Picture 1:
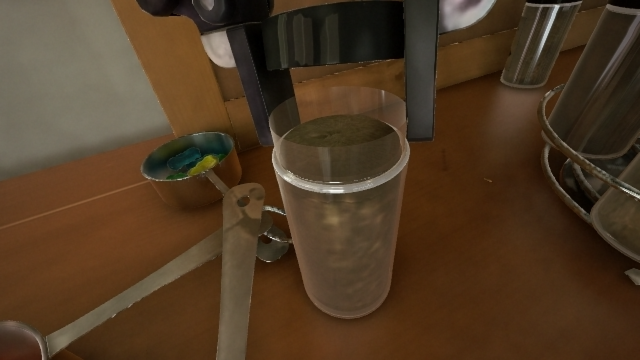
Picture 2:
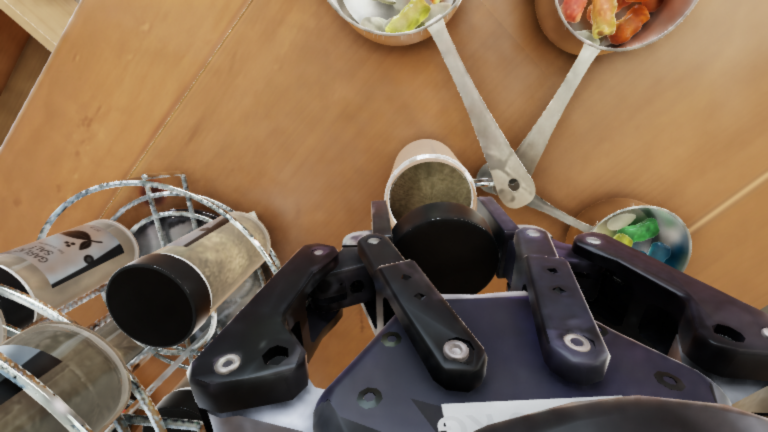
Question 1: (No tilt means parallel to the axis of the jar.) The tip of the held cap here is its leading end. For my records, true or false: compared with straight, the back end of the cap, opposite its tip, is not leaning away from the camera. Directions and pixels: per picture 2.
False
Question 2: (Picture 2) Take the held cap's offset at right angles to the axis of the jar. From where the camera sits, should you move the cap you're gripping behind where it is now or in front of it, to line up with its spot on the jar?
In front
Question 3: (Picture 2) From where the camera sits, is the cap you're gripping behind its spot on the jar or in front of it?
Behind
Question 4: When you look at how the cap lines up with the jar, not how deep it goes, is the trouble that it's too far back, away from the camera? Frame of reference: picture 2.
Yes
